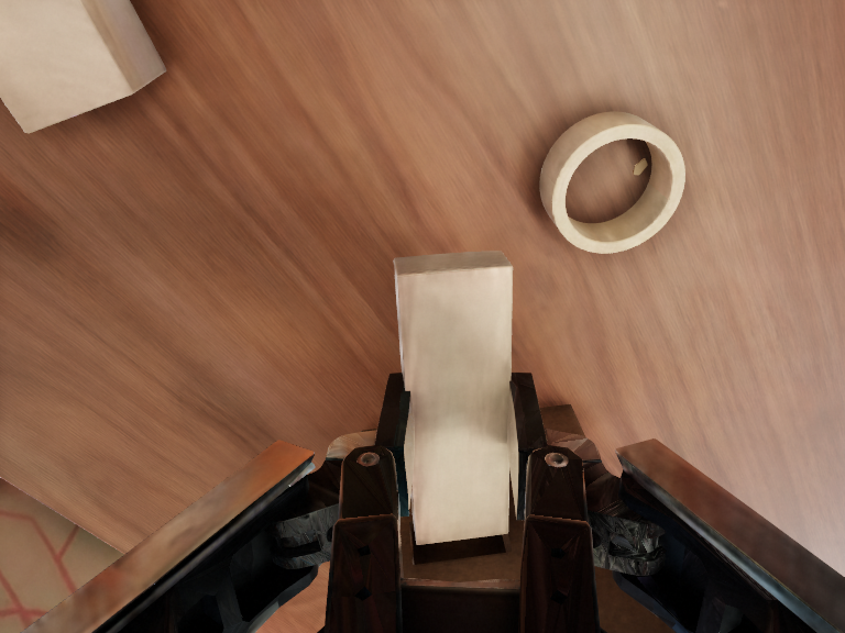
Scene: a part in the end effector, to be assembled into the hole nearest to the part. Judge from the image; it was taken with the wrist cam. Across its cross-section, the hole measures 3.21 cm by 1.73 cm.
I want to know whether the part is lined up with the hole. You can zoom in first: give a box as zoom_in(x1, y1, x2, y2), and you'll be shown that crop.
zoom_in(180, 170, 620, 610)
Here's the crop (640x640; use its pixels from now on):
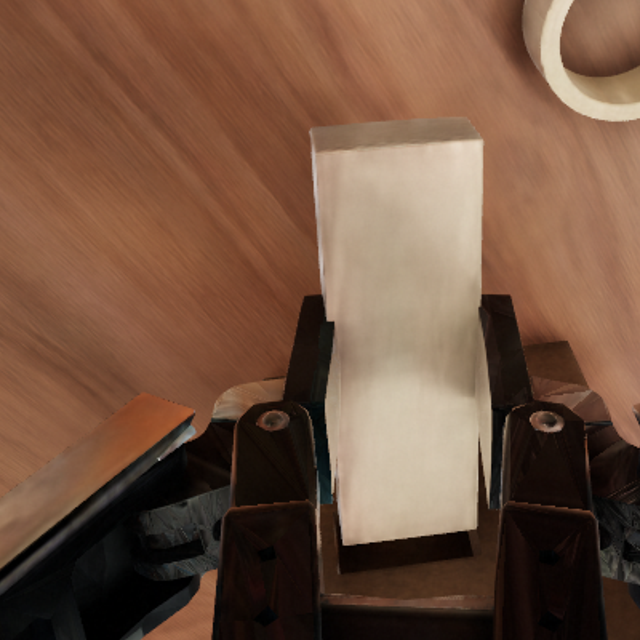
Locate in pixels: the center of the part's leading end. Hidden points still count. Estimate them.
(405, 514)
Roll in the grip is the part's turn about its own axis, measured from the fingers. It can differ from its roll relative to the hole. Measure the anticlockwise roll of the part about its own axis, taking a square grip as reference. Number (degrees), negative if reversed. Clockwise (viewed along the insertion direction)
+10
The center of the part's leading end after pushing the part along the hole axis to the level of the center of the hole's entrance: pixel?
(406, 531)
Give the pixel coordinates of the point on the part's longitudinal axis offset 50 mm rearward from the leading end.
(397, 322)
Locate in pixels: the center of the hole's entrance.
(404, 531)
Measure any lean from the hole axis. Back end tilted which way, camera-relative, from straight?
Away from the camera.
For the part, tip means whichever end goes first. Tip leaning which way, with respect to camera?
Toward the camera.
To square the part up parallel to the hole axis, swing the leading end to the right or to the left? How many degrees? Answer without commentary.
right, 1 degree
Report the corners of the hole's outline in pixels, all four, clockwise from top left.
(331, 508), (466, 490), (483, 555), (337, 574)
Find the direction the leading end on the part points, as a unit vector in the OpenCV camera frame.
[0.06, 0.91, 0.42]
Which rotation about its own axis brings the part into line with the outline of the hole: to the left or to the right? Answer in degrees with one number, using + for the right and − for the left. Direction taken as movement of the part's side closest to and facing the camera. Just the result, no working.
-2
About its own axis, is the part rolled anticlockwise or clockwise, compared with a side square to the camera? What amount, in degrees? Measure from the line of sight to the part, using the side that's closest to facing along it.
anticlockwise, 8 degrees
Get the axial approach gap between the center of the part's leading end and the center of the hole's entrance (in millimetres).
6.2 mm
